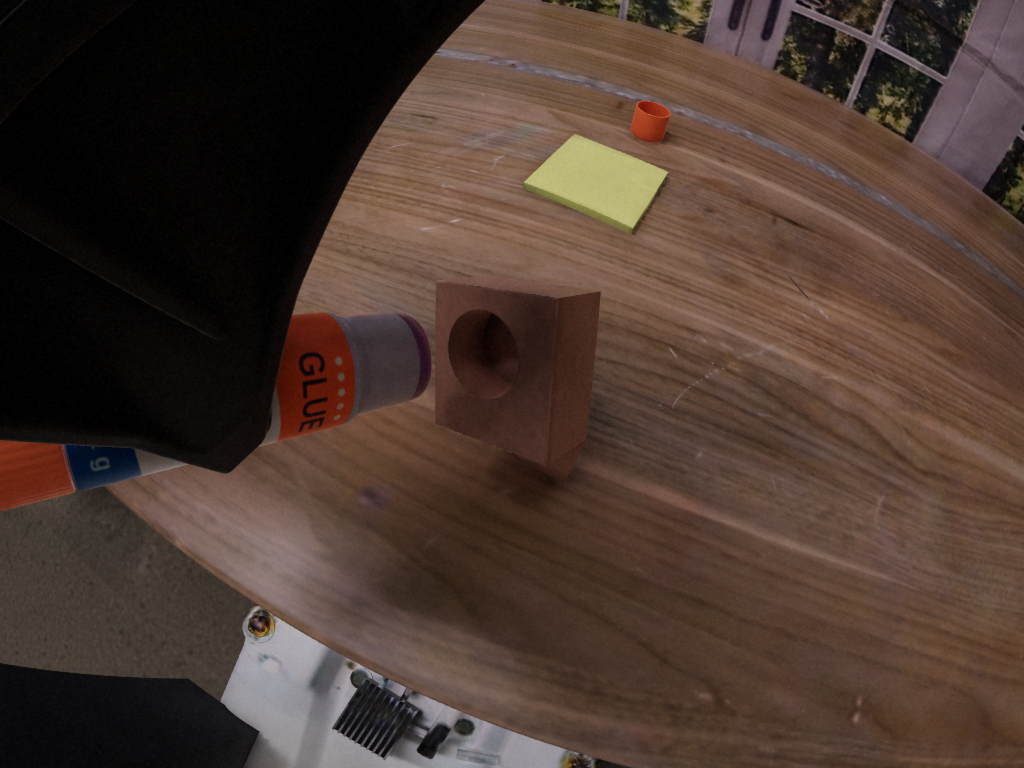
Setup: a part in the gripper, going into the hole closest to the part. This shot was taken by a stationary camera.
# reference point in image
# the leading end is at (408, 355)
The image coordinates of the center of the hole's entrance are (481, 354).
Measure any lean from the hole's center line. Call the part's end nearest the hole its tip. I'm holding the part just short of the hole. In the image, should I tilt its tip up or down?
Up
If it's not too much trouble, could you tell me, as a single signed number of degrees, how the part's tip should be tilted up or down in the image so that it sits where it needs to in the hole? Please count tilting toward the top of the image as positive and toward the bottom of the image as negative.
+4°
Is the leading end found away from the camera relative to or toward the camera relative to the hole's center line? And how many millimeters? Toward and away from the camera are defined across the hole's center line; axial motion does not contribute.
away, 3.7 mm
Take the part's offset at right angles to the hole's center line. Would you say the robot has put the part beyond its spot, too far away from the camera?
Yes
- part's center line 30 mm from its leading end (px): (308, 372)
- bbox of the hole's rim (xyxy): [448, 309, 518, 399]
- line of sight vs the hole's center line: 42°
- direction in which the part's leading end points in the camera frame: [0.64, -0.16, 0.75]
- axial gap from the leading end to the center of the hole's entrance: 24.4 mm
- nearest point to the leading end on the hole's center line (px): (421, 371)
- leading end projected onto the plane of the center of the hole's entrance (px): (468, 340)
